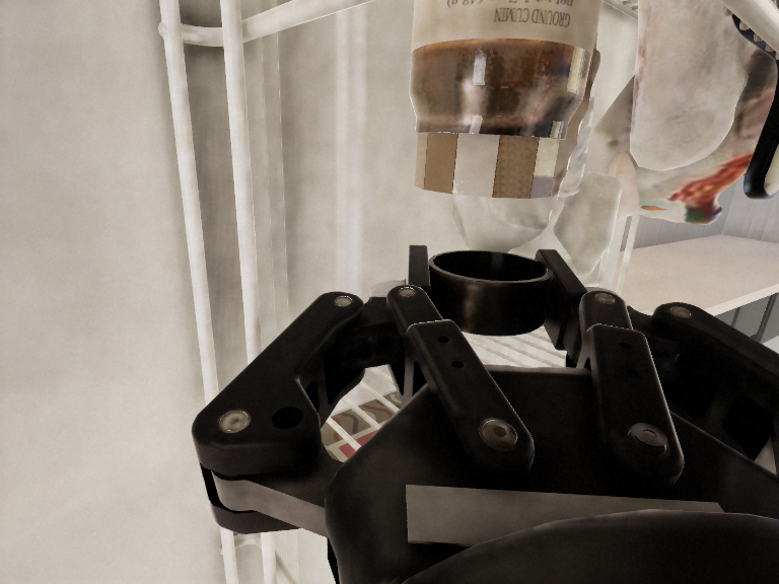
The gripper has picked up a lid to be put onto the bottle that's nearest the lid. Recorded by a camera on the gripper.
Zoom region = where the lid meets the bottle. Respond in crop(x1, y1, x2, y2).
crop(390, 100, 690, 400)
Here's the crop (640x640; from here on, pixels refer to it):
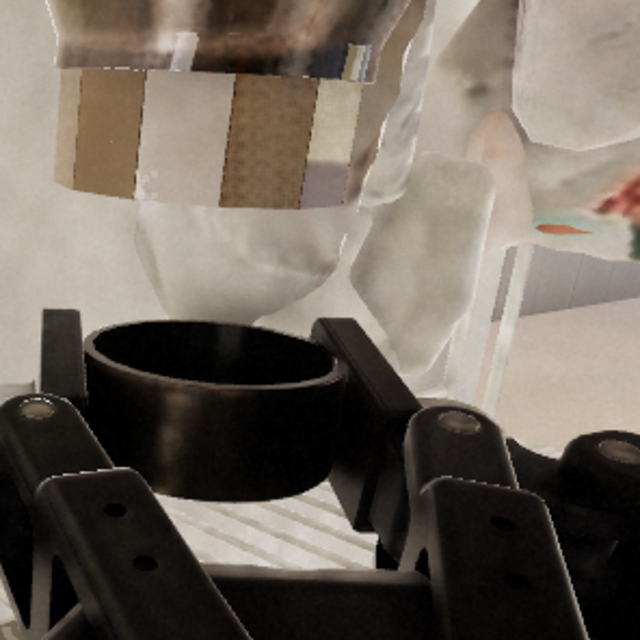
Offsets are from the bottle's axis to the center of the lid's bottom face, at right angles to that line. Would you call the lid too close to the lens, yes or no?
No
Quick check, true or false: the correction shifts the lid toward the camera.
True
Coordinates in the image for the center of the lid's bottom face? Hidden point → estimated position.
[211, 349]
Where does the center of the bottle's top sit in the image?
[196, 191]
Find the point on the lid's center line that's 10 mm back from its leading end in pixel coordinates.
[205, 405]
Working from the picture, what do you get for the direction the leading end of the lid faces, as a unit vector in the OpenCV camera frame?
[0.03, -0.94, -0.33]
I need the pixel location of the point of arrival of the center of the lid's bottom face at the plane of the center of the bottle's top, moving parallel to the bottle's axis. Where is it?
[233, 181]
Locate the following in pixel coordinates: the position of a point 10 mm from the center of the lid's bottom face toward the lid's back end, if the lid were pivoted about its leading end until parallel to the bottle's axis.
[204, 405]
